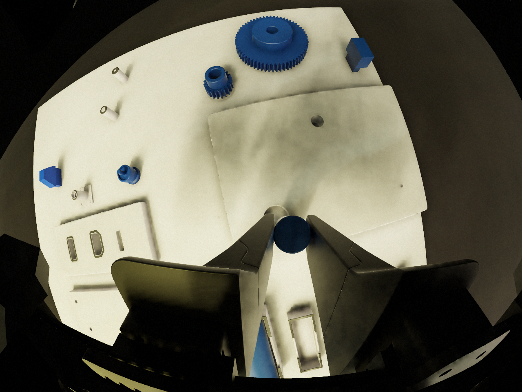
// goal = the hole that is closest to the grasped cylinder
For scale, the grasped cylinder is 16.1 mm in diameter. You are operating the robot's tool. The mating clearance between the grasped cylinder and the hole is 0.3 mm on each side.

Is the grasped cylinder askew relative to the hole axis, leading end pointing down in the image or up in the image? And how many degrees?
Down, 1.9°

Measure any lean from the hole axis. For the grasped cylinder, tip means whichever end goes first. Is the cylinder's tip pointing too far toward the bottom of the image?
Yes

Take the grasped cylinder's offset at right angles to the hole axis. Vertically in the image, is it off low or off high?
Low

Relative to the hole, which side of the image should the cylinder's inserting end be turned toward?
Left

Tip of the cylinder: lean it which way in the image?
Left

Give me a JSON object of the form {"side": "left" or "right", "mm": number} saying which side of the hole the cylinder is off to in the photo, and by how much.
{"side": "right", "mm": 7}

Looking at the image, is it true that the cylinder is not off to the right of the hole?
No
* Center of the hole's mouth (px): (276, 218)
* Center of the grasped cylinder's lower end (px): (287, 228)
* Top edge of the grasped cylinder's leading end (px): (287, 215)
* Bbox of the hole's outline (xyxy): [263, 205, 289, 231]
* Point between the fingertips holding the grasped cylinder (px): (286, 224)
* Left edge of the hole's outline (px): (263, 218)
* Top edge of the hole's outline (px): (276, 205)
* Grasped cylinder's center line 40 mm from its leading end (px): (291, 233)
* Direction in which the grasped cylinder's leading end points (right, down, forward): [0.07, 0.09, 0.99]

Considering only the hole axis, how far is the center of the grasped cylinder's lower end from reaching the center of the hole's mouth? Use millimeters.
Unclear from nearly end-on: probably 0 to 16 mm. A side view would help.
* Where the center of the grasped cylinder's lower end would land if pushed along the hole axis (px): (286, 228)
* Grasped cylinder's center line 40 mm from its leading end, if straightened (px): (295, 236)
